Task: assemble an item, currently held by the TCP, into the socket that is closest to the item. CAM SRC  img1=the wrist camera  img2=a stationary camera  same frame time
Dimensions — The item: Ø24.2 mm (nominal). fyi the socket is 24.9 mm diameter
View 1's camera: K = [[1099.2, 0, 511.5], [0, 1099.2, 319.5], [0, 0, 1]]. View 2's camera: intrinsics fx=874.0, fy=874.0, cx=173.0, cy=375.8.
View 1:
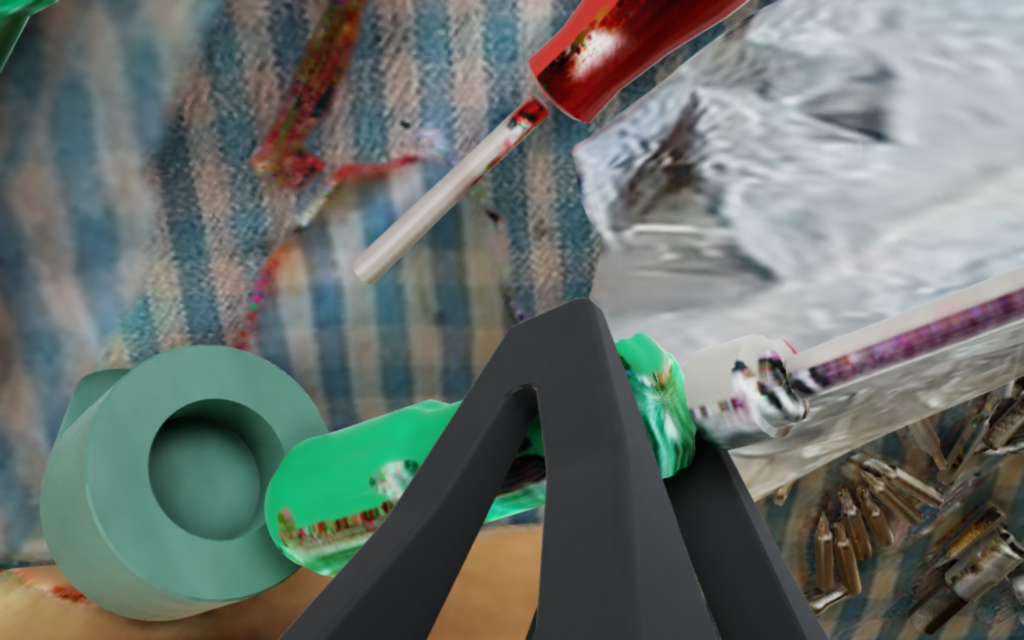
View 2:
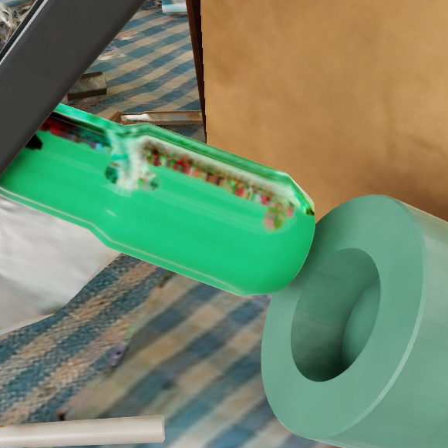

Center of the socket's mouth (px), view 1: x=220, y=468
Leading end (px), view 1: x=305, y=514
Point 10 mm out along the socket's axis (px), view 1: x=242, y=455
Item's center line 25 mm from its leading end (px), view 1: x=399, y=483
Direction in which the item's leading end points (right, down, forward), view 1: [-0.72, 0.31, 0.62]
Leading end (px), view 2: x=297, y=246
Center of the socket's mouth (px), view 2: x=332, y=314
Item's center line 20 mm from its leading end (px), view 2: x=200, y=212
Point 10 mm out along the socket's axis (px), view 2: x=287, y=298
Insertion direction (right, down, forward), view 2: [0.86, 0.24, 0.44]
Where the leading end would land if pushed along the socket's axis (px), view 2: x=313, y=253
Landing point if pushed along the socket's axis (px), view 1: x=296, y=518
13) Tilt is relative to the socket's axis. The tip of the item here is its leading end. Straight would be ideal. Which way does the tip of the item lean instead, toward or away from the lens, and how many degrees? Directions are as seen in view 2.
Toward the lens, 12°
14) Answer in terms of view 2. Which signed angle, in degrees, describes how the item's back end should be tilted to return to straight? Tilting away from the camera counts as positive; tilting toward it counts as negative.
-12°
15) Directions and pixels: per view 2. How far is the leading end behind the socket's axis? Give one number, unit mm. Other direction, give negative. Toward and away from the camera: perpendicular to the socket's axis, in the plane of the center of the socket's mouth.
13
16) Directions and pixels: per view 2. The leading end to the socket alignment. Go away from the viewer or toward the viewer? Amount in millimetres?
Toward, 13 mm
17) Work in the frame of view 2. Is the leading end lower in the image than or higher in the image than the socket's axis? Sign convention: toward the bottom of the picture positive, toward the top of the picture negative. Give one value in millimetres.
-9
